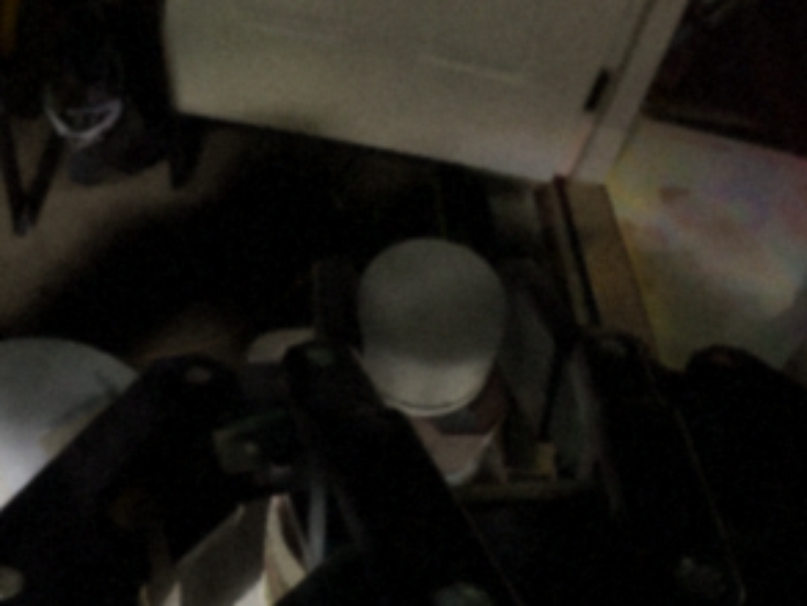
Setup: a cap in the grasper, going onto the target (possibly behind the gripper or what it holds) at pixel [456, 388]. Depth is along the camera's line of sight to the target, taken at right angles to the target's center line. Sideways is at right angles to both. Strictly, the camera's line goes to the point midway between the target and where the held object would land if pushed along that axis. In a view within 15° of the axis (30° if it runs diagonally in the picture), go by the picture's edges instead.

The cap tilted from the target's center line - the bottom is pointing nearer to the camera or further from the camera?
further
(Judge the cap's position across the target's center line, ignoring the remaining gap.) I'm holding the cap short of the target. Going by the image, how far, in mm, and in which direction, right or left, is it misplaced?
10.7 mm, left
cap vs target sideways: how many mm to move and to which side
10.7 mm, right
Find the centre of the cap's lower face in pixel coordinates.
(420, 349)
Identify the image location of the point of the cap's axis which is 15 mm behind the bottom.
(432, 313)
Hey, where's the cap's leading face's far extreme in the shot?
(445, 294)
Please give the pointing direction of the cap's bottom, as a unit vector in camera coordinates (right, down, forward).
[-0.04, 0.54, 0.84]
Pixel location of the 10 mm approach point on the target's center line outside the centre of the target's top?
(469, 362)
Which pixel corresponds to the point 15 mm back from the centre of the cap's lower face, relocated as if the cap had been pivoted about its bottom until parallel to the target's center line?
(438, 305)
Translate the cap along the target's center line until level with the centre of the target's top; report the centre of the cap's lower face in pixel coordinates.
(409, 376)
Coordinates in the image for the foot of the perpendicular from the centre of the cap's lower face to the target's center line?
(469, 363)
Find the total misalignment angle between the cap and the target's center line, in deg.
9.6
